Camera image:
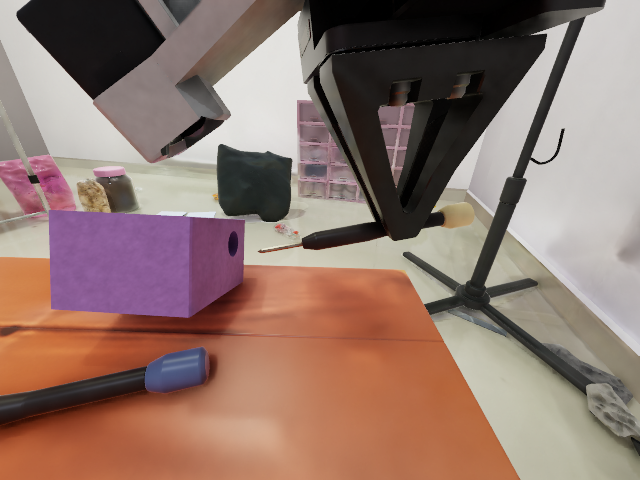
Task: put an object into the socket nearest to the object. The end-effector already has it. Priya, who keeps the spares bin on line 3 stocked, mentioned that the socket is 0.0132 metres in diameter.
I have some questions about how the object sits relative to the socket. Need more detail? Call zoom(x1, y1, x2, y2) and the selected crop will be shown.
zoom(180, 190, 320, 330)
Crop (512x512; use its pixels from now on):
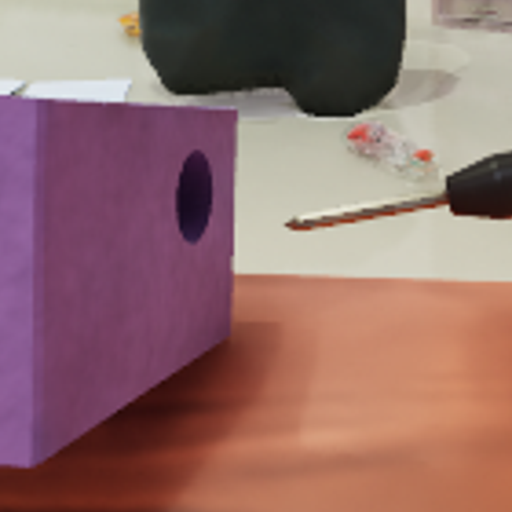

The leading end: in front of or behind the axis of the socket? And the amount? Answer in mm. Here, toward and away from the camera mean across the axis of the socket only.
In front, 6.0 mm

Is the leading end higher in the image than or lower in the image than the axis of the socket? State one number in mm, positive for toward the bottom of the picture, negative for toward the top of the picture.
3.4

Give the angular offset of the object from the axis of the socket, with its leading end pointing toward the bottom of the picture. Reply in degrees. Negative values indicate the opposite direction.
13.5

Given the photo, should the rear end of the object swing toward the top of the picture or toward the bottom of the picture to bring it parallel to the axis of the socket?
Down
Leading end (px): (281, 226)
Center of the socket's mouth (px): (195, 197)
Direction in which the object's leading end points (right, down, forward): [-0.98, 0.18, -0.10]
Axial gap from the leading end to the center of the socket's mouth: 14.1 mm
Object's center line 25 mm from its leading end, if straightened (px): (469, 236)
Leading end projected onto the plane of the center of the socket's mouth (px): (176, 221)
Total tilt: 15.3°
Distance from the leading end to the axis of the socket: 6.9 mm
